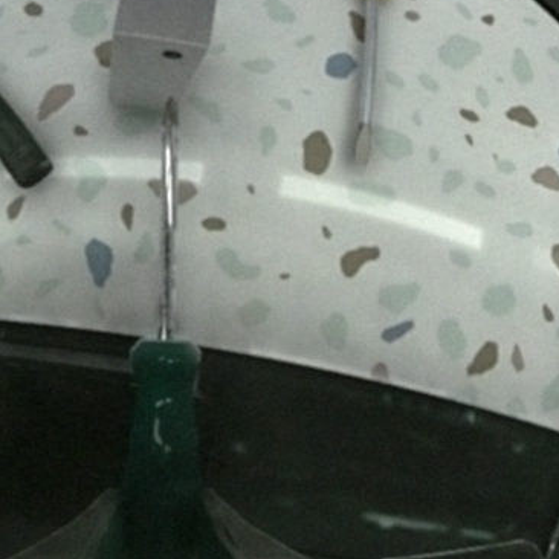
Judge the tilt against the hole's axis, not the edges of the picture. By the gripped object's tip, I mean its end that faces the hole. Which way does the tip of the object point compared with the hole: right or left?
Left
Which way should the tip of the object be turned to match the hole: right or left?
Right
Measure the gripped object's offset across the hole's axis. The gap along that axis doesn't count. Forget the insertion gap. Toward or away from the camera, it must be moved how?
Away from the camera
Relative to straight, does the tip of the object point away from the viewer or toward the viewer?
away
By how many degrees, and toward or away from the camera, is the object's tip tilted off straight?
2 degrees, away from the camera.
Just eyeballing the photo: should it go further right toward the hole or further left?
It should go further left.
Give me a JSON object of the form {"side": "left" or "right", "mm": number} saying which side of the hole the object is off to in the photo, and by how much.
{"side": "right", "mm": 1.4}
